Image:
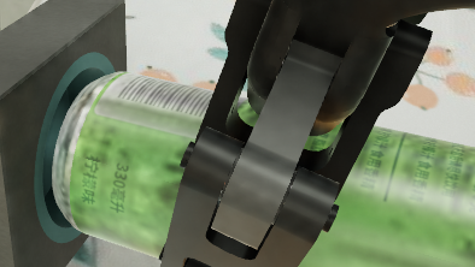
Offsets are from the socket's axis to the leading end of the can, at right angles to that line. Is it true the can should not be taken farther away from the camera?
No

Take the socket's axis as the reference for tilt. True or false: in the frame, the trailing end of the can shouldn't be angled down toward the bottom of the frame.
True

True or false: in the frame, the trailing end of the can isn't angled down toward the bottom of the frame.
False

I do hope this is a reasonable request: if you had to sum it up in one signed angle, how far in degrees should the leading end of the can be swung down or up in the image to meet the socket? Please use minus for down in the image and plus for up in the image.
-3.5°
